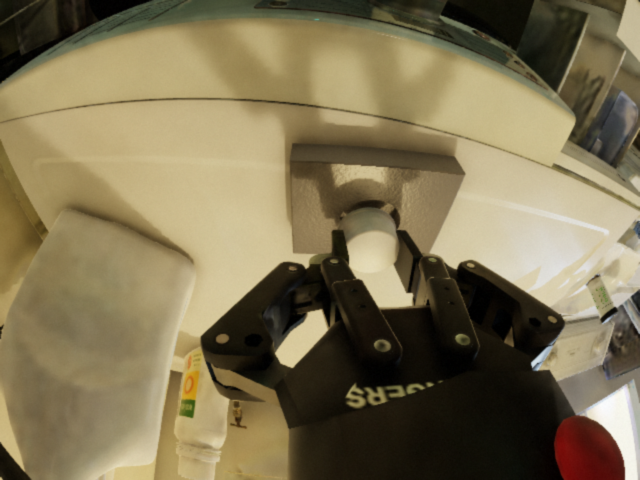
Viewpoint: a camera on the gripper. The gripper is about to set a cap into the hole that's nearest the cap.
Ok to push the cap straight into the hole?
Not yet. Swing the cap's back end 3° left and 9° away from the camera, pivoting on its leading end. Shift the cap 3 mm right. Then guide it straight in.
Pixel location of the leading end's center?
(366, 232)
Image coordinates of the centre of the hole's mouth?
(369, 223)
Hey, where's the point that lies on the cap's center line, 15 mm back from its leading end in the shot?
(369, 247)
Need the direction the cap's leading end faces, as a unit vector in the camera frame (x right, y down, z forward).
[0.00, -0.63, 0.78]
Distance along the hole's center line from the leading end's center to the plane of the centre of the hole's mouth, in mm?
7 mm
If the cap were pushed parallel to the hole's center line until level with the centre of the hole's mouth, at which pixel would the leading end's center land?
(365, 224)
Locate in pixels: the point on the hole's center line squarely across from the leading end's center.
(370, 231)
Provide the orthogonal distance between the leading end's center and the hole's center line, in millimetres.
3
